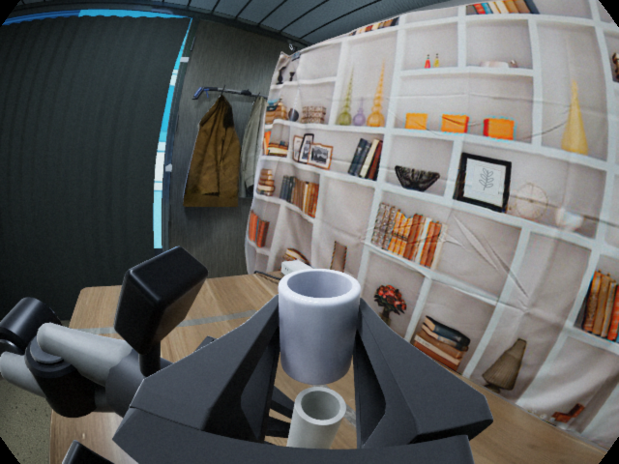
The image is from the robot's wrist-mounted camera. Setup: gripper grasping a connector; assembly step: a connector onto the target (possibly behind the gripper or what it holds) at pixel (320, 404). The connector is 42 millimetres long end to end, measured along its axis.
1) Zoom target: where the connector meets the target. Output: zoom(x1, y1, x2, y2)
zoom(150, 234, 380, 464)
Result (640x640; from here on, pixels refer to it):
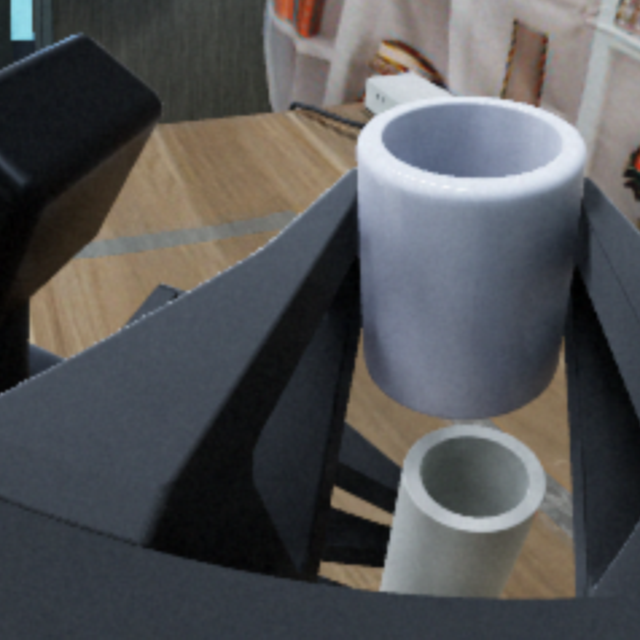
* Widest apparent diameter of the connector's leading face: 195 px
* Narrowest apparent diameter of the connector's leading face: 125 px
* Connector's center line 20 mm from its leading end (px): x=466, y=262
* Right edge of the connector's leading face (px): x=558, y=365
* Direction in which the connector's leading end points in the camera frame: [-0.03, 0.97, 0.23]
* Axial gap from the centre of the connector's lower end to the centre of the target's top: 22 mm
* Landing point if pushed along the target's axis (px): x=444, y=434
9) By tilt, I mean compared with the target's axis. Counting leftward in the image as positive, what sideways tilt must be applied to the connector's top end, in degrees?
-6.1°
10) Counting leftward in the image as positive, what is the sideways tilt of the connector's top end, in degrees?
6.1°
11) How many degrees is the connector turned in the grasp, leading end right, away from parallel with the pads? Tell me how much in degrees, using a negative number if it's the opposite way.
0.1
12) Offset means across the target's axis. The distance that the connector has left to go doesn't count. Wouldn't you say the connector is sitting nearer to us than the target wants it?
No
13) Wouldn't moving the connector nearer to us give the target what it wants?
Yes
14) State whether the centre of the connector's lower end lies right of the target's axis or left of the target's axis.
Left
